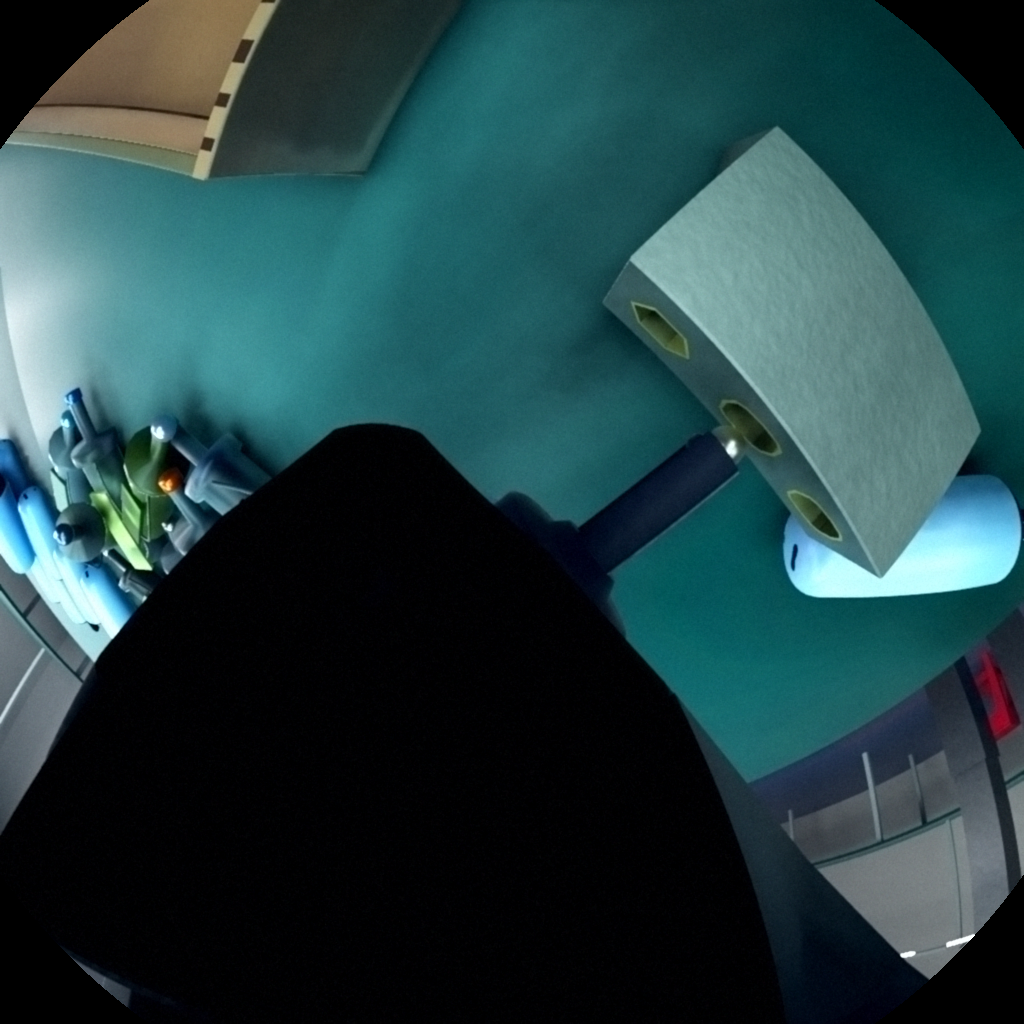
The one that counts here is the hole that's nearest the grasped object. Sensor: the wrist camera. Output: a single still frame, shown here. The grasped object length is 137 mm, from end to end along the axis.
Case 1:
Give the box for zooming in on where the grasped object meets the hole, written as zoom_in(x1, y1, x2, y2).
zoom_in(610, 380, 850, 620)
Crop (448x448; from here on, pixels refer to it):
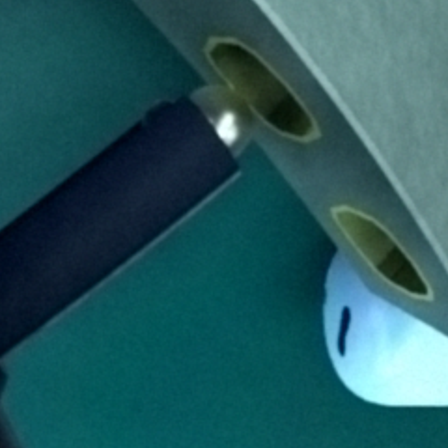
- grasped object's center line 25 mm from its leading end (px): (49, 256)
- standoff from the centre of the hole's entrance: 2.1 mm
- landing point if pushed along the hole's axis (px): (257, 86)
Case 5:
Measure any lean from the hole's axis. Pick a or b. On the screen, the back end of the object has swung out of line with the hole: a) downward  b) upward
b
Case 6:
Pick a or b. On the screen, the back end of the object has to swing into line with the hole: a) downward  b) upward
a
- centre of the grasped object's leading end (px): (244, 100)
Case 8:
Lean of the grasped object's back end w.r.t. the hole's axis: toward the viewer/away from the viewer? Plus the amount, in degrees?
toward, 3.5 deg
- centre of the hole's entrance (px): (260, 90)
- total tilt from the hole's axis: 8.3 deg
